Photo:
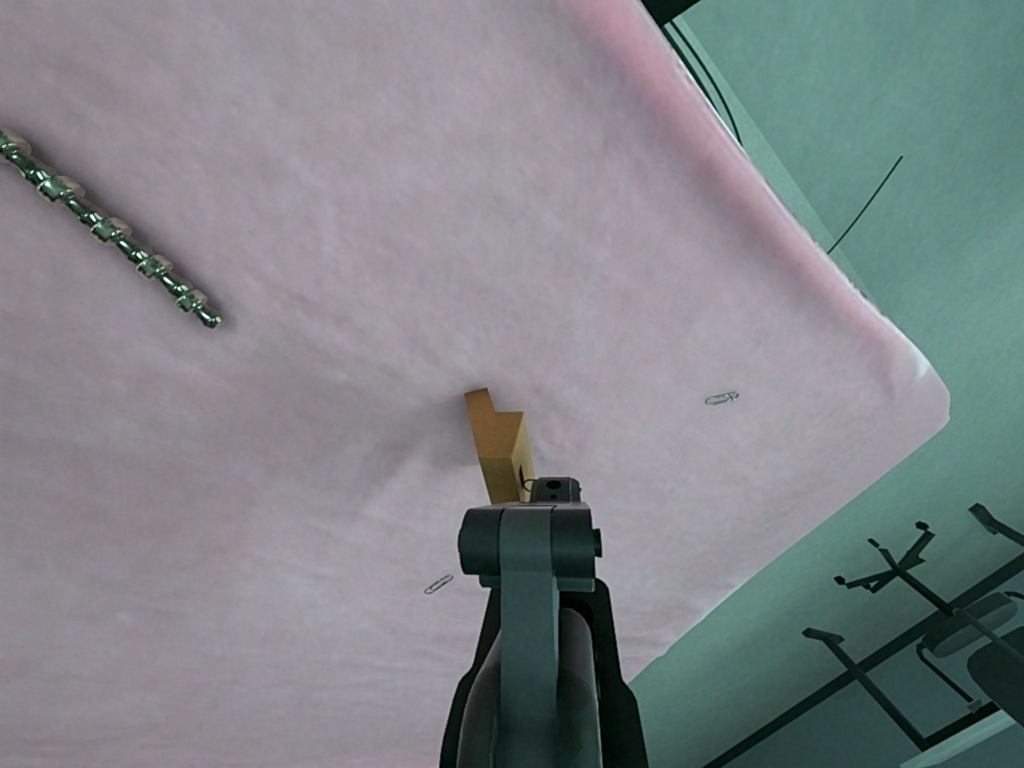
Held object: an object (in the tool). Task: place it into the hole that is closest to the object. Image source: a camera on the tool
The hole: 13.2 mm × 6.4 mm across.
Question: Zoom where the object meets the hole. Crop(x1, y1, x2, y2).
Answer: crop(480, 430, 580, 530)
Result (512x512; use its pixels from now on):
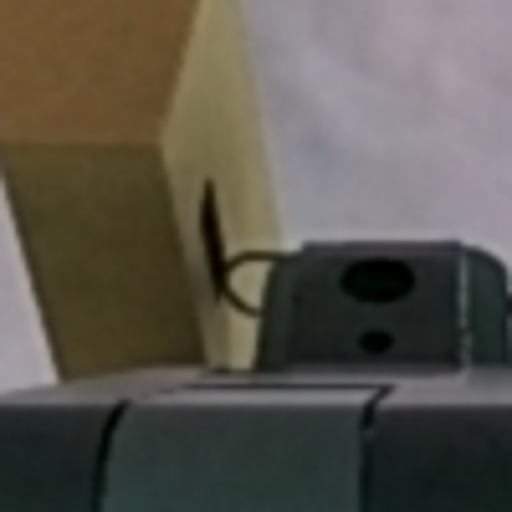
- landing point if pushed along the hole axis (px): (208, 283)
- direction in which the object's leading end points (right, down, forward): [-0.97, 0.03, 0.25]
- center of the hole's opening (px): (213, 241)
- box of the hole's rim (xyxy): [197, 168, 228, 313]
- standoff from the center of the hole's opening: 1.1 mm
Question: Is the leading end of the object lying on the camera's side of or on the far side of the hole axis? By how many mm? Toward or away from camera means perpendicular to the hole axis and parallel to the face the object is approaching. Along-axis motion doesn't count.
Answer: Can't tell exactly from this view: somewhere between 5.0 mm to the camera's side and 5.0 mm to the far side. A closer look or another angle would help.
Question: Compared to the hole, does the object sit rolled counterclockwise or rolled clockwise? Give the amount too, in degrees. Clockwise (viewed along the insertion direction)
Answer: Unclear from this view: somewhere between 34° clockwise and 5° clockwise. A closer look or another angle would help.
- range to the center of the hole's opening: 18.1 cm
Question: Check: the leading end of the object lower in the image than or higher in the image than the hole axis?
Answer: lower
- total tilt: 1°
